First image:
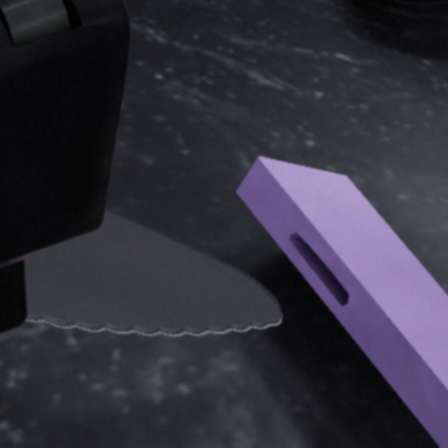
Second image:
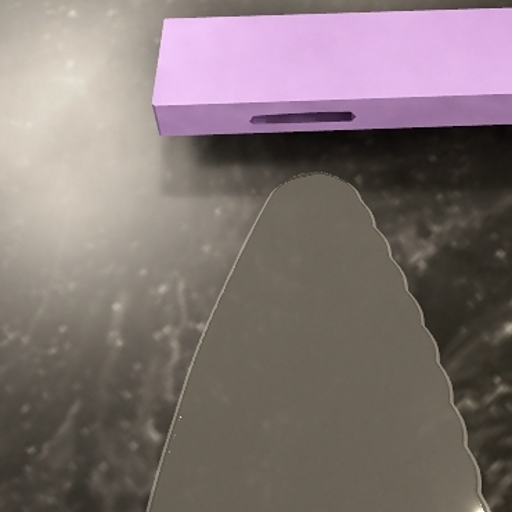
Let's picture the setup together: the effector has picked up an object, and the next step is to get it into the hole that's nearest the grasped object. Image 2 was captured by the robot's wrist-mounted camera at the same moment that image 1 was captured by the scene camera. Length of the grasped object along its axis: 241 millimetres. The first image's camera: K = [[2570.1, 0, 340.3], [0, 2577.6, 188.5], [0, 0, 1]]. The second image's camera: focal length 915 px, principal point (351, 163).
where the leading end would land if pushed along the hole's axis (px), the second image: (312, 143)
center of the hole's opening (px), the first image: (319, 267)
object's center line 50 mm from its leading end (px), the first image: (104, 271)
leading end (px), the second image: (313, 171)
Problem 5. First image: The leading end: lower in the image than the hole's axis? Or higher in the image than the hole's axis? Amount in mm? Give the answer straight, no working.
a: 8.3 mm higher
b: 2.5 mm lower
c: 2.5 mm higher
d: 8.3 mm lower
d
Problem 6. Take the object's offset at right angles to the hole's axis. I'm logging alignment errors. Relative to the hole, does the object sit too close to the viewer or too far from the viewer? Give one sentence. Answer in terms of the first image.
It sits too far from the viewer.
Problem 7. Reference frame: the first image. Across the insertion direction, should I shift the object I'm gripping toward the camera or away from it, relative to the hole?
I should shift it toward the camera.
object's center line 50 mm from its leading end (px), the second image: (315, 367)
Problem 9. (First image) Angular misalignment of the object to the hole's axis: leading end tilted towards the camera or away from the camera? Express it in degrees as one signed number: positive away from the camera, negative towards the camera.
-1
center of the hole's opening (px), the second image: (302, 117)
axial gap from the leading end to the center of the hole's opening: 8.7 mm
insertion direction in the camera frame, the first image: [0.67, 0.14, 0.73]
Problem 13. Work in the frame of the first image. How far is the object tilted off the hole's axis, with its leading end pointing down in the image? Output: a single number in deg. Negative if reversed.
0
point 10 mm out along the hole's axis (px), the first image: (288, 262)
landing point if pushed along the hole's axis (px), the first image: (303, 303)
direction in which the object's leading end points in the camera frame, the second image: [-0.04, -0.75, 0.66]
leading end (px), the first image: (276, 299)
